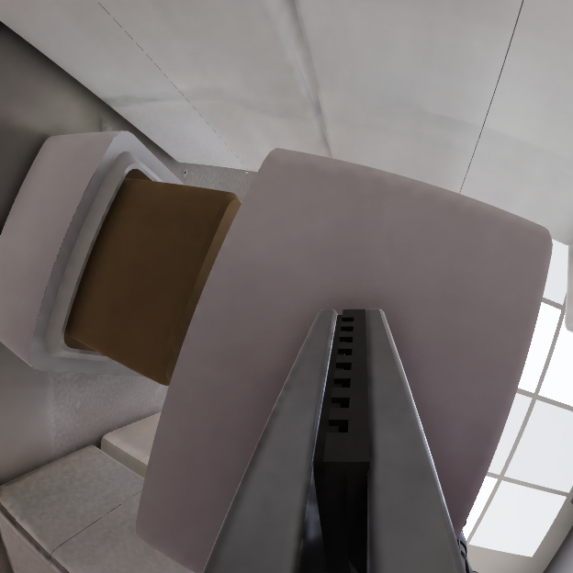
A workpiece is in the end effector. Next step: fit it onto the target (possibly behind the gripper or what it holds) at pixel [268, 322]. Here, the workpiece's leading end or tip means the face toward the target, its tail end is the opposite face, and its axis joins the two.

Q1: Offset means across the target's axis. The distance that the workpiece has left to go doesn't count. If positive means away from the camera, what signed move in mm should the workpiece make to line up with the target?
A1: +23 mm
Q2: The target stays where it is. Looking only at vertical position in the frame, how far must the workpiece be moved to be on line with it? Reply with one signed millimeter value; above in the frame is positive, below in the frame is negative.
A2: +19 mm
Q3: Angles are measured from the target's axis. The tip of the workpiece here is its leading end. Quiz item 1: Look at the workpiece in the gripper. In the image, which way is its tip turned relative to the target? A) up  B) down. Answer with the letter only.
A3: A
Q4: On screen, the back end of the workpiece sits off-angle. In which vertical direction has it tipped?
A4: Down
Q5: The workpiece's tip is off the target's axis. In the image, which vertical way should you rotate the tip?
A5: Down
